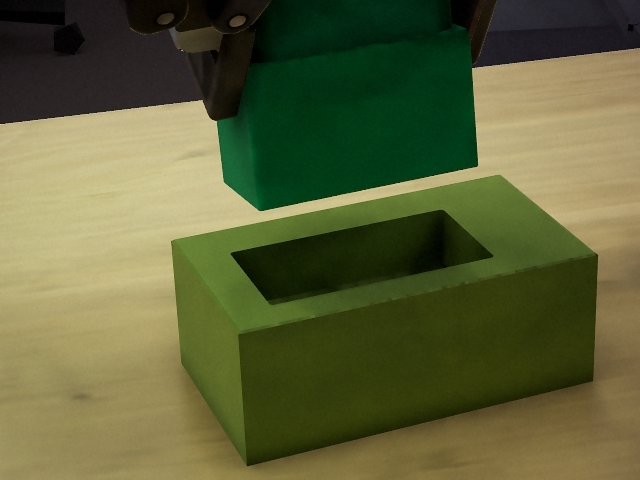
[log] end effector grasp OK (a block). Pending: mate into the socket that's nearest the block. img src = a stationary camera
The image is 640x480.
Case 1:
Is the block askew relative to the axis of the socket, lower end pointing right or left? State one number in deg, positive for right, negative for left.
3
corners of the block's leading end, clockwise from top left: (222, 182), (432, 140), (479, 166), (259, 212)
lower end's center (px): (350, 174)
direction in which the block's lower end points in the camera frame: [0.09, 0.94, 0.33]
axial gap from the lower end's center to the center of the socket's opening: 25.4 mm
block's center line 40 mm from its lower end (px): (336, 29)

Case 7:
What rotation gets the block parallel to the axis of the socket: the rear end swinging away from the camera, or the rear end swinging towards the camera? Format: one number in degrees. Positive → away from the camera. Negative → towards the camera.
-7

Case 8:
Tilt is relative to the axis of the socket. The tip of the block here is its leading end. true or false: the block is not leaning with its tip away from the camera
true
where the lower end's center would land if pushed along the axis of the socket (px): (352, 258)

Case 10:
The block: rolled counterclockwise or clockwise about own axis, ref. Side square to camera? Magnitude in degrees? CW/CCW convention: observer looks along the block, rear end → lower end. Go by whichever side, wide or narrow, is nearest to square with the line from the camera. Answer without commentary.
counterclockwise, 20 deg
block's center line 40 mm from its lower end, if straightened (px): (345, 34)
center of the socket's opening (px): (361, 254)
